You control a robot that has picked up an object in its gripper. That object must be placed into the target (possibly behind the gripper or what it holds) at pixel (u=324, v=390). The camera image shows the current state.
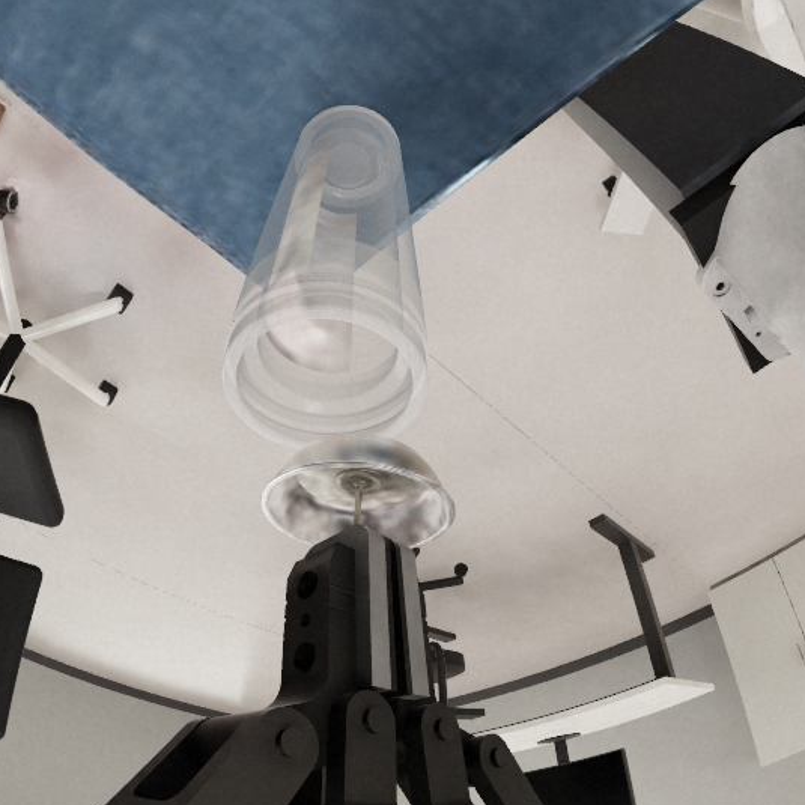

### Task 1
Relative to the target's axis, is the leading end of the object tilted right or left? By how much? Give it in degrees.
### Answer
Right, 4 deg

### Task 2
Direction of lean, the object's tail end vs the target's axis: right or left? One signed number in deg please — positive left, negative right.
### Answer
4

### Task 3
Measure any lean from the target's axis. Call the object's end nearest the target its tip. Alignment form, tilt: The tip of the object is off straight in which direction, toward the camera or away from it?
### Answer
The tip is off straight by 4° toward the camera.

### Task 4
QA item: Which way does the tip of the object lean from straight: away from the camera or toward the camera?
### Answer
The tip leans 4° toward the camera.

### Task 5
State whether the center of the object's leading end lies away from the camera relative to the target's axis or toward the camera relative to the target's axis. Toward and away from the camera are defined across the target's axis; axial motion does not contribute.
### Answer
Toward
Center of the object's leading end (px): [360, 465]
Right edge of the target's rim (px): [414, 393]
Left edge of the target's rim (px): [235, 387]
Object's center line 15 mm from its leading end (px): [357, 516]
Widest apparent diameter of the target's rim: 179 px
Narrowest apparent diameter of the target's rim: 124 px
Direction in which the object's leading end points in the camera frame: [0.01, -0.69, 0.73]
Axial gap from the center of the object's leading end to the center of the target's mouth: 28.9 mm
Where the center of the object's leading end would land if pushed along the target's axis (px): [360, 385]
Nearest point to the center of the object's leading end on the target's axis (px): [319, 469]
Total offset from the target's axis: 10.9 mm
